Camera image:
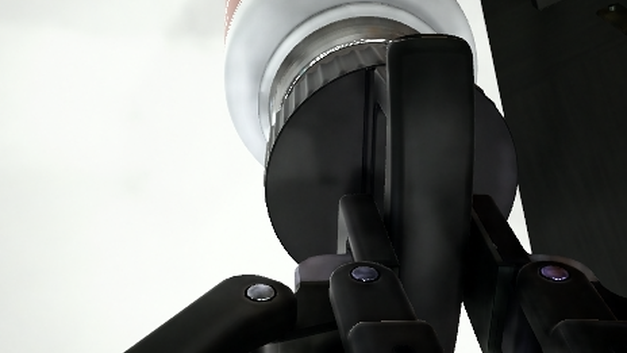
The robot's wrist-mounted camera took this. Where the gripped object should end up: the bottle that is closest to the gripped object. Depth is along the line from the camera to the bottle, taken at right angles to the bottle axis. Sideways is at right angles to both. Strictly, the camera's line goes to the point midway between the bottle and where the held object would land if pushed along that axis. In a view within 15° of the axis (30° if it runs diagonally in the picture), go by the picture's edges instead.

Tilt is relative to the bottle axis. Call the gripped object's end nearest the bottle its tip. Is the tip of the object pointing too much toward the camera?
No
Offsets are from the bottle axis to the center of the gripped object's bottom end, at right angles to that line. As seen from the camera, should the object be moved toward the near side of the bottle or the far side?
near
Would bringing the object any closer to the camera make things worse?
No
